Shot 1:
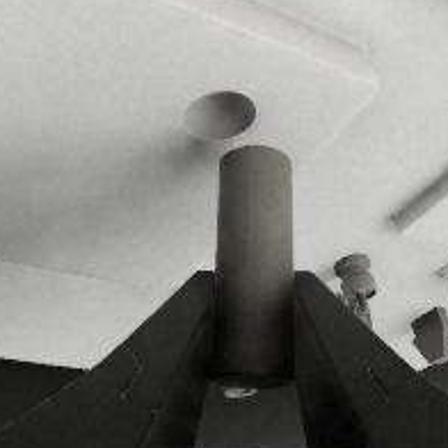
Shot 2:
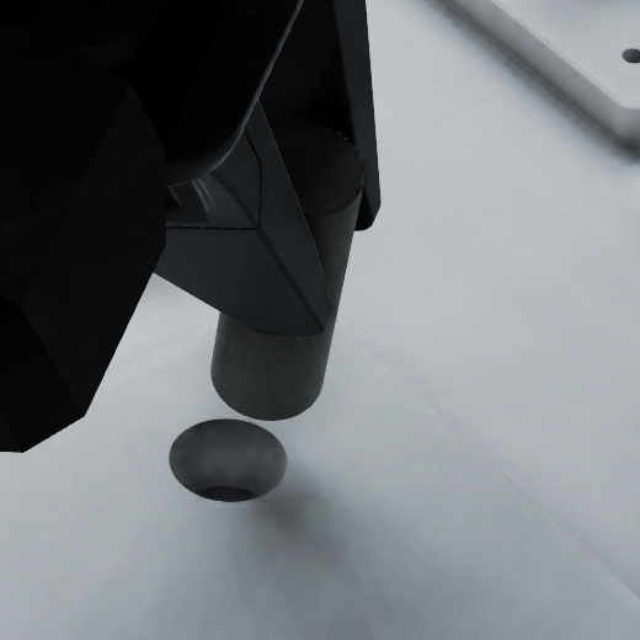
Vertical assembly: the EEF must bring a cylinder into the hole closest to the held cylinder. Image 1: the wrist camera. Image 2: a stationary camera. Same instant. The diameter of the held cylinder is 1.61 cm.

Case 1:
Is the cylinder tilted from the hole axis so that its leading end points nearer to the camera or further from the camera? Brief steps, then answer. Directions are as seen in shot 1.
If it were straight, the cylinder would be seen about 53° from end-on
It's seen about 59° from end-on
Its tail end leans 59 - 53 = 6° further from the camera, so its leading end points nearer to the camera
=> nearer

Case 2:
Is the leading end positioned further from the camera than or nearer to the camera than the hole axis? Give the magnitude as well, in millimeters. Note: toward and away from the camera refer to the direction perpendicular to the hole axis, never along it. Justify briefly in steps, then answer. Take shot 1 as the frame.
Shot 1: leading end at (255, 162), hole at (219, 117)
Shot 2: leading end at (266, 375), hole at (228, 459)
Let g be the gap along the axis, d the offset away from shot 1's camera, and s the offset to the right in shot 1
s ≈ 5.7 mm
In shot 1 it looks 11.6 mm out along the axis: 0.75 g + 0.66 d - 0.02 s = 11.6
In shot 2 it looks 4.7 mm across the axis (right is positive): 0.99 d + 0.17 s = 4.7
Solving: g = 12.3 mm, d = 3.8 mm
=> 3.8 mm further

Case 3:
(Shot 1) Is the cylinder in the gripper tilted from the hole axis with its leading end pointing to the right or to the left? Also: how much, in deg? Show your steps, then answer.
Leading end at (255, 162)
30 mm back along its center line: (254, 290)
If it were straight, that would be at (282, 280)
The difference has a component of 29.5 px to the left
At about 5.03 px/mm, that's 29.5 / 5.03 = 5.9 mm
Its tail end leans asin(5.9 / 30) = 11° that way, so its leading end points to the right
=> 11° right
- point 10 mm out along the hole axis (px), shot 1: (226, 150)
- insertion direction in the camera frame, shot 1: [-0.13, -0.74, 0.66]
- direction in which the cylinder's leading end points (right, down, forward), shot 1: [0.04, -0.82, 0.57]
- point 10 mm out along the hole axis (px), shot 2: (231, 409)
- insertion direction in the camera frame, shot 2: [-0.01, 0.74, 0.68]
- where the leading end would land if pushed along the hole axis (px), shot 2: (262, 437)
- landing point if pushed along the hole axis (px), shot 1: (246, 122)

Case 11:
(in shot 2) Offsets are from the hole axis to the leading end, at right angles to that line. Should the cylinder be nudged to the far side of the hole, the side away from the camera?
No

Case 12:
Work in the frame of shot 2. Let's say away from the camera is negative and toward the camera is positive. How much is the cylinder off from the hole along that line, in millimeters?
-5.0 mm
